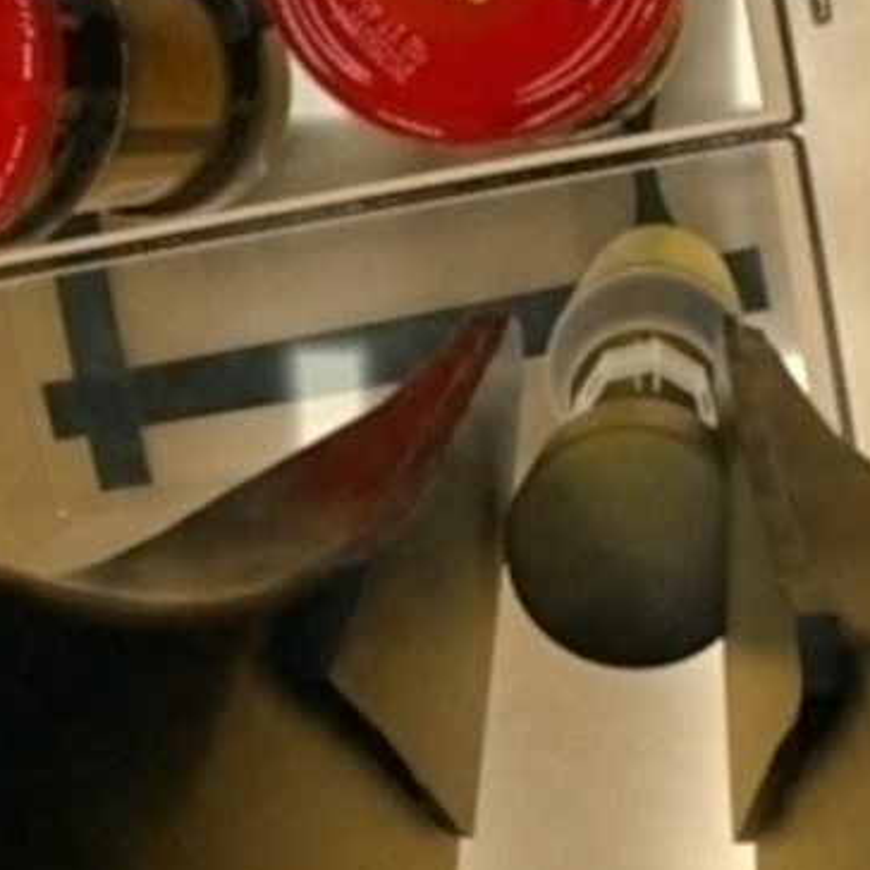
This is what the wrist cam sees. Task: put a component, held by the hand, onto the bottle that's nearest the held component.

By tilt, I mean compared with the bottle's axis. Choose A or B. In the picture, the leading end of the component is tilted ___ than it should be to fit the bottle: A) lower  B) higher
A
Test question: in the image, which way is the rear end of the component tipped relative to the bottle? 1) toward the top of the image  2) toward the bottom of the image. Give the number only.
1
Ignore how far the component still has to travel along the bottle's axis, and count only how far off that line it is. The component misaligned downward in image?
Yes
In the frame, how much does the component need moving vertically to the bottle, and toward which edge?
2 mm, toward the top edge
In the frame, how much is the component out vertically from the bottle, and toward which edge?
2 mm, toward the bottom edge
